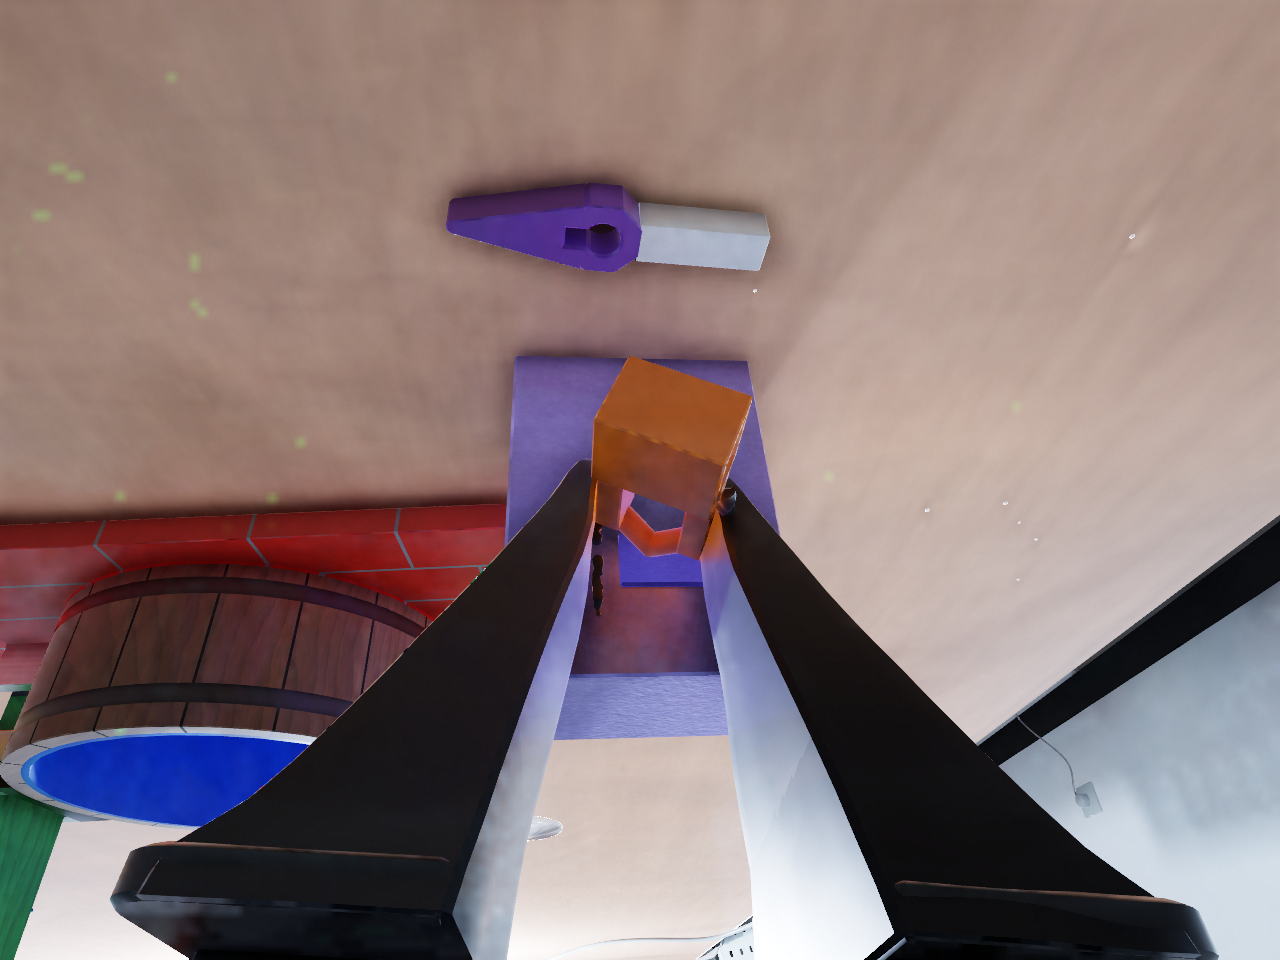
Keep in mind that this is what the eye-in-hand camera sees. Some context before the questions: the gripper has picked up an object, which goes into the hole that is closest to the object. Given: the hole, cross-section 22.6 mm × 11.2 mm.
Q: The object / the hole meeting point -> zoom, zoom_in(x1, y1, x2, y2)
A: zoom_in(540, 340, 840, 640)
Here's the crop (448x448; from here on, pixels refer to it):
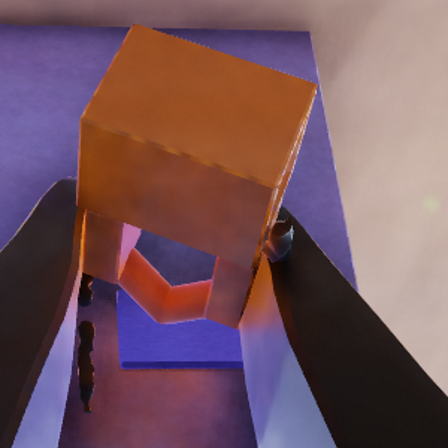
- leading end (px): (164, 313)
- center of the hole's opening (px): (208, 328)
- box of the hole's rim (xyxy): [116, 289, 303, 369]
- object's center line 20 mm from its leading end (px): (180, 220)
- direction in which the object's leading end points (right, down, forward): [-0.08, 0.58, 0.81]
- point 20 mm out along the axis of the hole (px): (231, 237)
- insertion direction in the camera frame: [-0.09, 0.58, 0.81]
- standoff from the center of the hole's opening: 0.20 cm
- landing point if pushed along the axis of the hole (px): (162, 322)
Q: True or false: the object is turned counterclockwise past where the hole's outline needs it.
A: False
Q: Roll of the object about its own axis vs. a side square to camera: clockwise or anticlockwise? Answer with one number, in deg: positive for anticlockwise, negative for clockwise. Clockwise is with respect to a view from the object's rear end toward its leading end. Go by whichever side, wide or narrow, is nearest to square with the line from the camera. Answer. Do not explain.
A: -12
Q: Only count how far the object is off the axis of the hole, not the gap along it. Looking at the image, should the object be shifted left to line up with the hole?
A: No
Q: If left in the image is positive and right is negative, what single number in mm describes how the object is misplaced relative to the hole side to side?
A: +5.7 mm
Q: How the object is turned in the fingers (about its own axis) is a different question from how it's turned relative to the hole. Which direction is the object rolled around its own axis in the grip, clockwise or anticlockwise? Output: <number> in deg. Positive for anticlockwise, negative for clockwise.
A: -19
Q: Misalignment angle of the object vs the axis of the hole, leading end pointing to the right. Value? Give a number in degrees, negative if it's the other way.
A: 0
